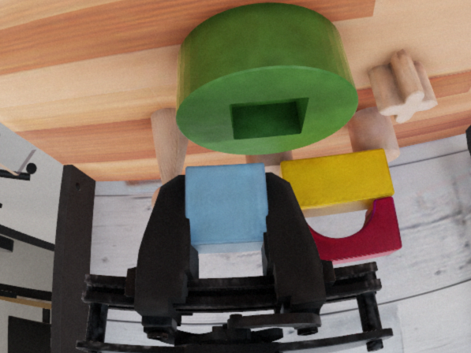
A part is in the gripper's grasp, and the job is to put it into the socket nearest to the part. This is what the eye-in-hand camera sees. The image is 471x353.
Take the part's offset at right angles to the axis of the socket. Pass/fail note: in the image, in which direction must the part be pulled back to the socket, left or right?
Right
